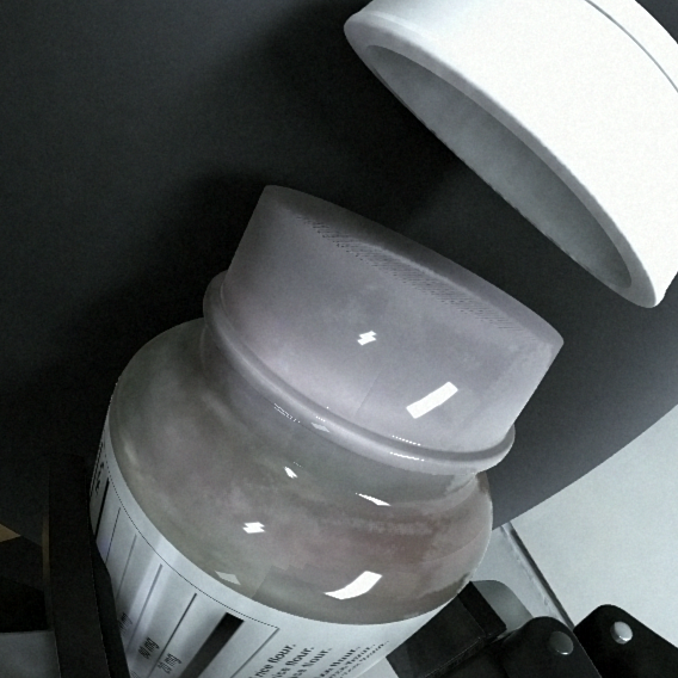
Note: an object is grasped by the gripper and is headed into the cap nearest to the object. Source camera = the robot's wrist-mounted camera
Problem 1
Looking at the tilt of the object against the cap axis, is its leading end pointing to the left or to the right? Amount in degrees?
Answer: Left, 15 degrees
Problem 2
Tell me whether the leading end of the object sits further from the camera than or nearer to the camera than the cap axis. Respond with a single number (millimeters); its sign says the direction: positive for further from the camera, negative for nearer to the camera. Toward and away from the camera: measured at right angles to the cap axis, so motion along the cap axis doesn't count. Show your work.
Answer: Leading end at (418, 257), cap at (497, 167)
Gap along the axis ≈ 12.6 mm
Pushed straight in, it lands at (497, 170)
Its miss has a component of 2.0 px further from the camera
Scale that way ≈ 1.29 px/mm
Offset = 2.0 / 1.29 = 1.6 mm
=> 1.6
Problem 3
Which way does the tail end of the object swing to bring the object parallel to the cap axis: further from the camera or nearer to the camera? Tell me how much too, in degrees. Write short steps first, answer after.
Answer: If it were straight, the object would be seen about 97° from end-on
It's seen about 96° from end-on
Its tail end leans 97 - 96 = 1° nearer to the camera, so its leading end points further from the camera
=> Further, 1 degree
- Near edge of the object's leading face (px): (397, 279)
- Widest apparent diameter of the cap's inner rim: 358 px
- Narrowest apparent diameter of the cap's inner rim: 55 px
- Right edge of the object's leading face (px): (558, 332)
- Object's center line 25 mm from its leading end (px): (319, 437)
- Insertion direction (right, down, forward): [0.65, -0.73, -0.20]
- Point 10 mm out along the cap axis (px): (432, 239)
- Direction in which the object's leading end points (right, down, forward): [0.44, -0.89, -0.15]
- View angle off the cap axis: 82 degrees
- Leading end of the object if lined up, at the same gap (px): (415, 258)
